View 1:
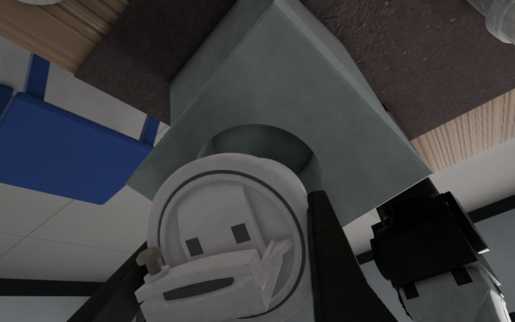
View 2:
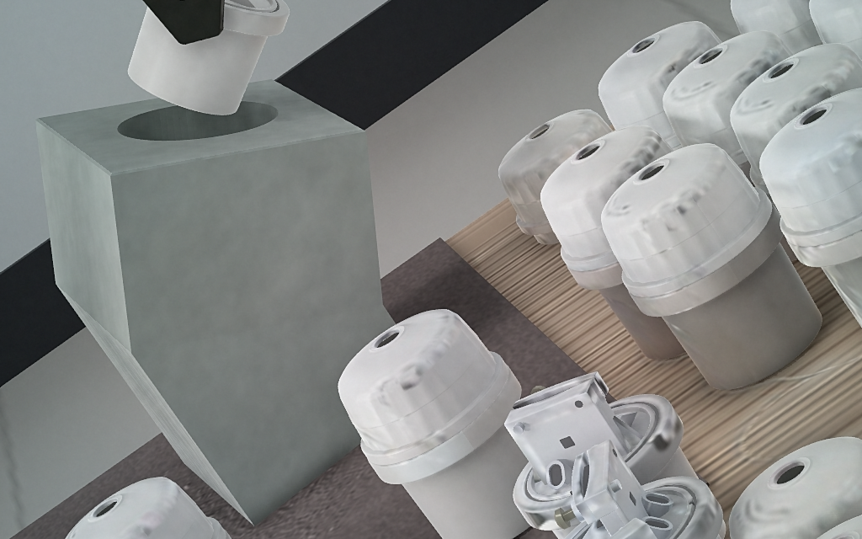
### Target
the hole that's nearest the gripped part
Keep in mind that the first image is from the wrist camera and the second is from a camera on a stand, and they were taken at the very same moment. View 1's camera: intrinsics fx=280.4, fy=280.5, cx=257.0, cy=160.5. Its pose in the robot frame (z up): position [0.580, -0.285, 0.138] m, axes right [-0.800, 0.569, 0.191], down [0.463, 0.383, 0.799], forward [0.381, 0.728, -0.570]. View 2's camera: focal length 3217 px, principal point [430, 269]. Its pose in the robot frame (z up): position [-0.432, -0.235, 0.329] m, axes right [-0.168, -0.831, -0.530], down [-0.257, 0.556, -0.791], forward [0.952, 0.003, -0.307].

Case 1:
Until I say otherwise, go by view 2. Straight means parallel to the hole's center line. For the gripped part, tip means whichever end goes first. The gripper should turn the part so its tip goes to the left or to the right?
So the tip goes to the right.
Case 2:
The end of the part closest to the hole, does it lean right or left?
It leans left.
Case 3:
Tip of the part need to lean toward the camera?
Yes
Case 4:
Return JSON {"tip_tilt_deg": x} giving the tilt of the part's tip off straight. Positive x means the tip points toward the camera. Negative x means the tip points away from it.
{"tip_tilt_deg": -5}
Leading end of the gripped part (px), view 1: [259, 206]
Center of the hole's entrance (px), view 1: [257, 182]
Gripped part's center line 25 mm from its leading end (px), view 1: [241, 228]
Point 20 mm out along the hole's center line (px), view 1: [252, 215]
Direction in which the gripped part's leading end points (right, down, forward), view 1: [0.24, -0.13, 0.96]
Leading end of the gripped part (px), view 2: [182, 90]
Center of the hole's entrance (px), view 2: [197, 120]
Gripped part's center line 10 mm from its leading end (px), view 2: [192, 63]
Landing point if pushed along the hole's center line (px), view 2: [185, 121]
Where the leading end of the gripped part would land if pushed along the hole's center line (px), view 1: [261, 189]
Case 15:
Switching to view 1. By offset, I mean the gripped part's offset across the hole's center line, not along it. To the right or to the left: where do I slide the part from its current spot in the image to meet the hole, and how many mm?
To the left, 2.4 mm
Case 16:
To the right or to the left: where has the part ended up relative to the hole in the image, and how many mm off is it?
To the right, 2.4 mm
